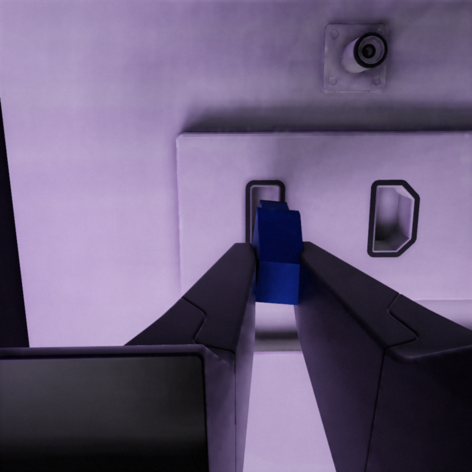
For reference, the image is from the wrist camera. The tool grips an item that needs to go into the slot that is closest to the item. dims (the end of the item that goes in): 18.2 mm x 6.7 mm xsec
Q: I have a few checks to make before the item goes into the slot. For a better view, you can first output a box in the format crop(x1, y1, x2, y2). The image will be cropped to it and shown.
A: crop(190, 140, 360, 310)
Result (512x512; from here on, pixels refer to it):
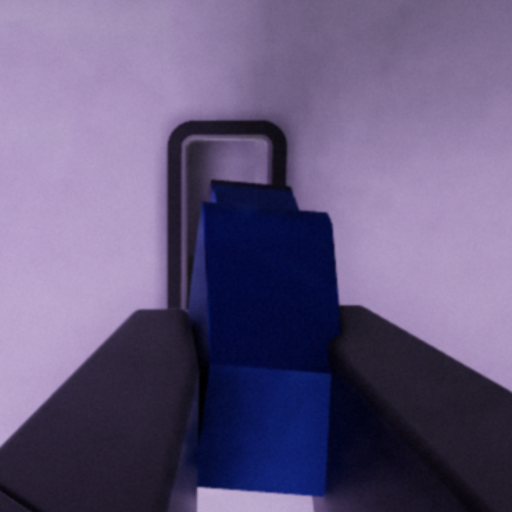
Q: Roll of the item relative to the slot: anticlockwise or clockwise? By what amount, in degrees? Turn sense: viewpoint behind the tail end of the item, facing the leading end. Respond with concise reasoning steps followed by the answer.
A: Across its leading end, its midline runs from [197, 280] to [276, 287]
Matched to the slot, that would run from [197, 284] to [276, 283]
So it's rolled about 6° clockwise
=> 6° clockwise
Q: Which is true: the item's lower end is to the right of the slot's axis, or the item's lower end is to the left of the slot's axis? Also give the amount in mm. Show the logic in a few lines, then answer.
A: Leading end at [236, 284], slot at [226, 242]
Gap along the axis ≈ 15.4 mm
Pushed straight in, it lands at [223, 246]
Its miss has a component of 2.6 px to the left
Scale that way ≈ 10.5 px/mm
Offset = 2.6 / 10.5 = 0.2 mm
=> 0.2 mm left
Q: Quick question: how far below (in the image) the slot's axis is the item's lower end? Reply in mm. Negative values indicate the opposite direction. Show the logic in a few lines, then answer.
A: Leading end at [236, 284], slot at [226, 242]
Gap along the axis ≈ 15.4 mm
Pushed straight in, it lands at [223, 246]
Its miss has a component of 4.0 px toward the bottom of the picture
Scale that way ≈ 10.29 px/mm
Offset = 4.0 / 10.29 = 0.4 mm
=> 0.4
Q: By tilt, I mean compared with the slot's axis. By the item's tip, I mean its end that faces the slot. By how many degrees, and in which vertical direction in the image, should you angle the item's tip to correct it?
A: 10° down
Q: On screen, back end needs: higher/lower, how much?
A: Higher, 10°
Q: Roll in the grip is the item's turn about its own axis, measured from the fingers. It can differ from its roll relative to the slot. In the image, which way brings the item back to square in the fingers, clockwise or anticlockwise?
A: anticlockwise
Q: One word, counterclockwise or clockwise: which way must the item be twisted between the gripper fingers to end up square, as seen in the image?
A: counterclockwise
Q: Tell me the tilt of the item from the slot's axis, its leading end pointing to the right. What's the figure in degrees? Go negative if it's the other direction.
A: 0
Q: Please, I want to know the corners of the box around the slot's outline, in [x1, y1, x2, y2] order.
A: [185, 139, 267, 341]
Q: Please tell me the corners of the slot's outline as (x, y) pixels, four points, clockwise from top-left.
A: [186, 140], [267, 139], [264, 340], [185, 341]
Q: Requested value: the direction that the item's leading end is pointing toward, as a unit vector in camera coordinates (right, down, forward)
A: [-0.02, -0.40, 0.92]
